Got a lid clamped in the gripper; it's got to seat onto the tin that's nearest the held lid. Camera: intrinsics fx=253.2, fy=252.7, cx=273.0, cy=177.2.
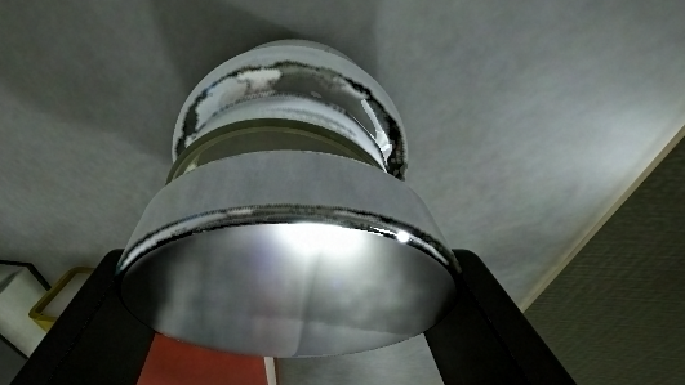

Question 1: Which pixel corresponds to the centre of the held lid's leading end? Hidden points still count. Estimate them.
(284, 260)
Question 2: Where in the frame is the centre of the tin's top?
(275, 231)
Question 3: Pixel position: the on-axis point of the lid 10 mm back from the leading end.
(284, 304)
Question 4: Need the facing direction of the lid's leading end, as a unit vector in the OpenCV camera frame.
[0.02, -0.67, 0.74]
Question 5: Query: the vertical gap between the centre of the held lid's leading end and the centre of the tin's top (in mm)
8 mm
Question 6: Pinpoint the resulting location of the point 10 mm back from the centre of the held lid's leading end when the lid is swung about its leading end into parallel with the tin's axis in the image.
(279, 300)
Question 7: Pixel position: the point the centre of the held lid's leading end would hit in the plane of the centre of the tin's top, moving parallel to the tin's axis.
(286, 233)
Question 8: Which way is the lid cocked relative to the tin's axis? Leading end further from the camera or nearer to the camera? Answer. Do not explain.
Nearer
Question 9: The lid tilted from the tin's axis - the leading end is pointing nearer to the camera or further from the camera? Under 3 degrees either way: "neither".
Nearer
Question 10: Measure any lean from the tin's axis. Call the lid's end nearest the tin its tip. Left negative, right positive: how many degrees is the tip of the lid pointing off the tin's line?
-6.2°
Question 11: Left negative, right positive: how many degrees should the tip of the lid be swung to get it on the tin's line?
6.2°
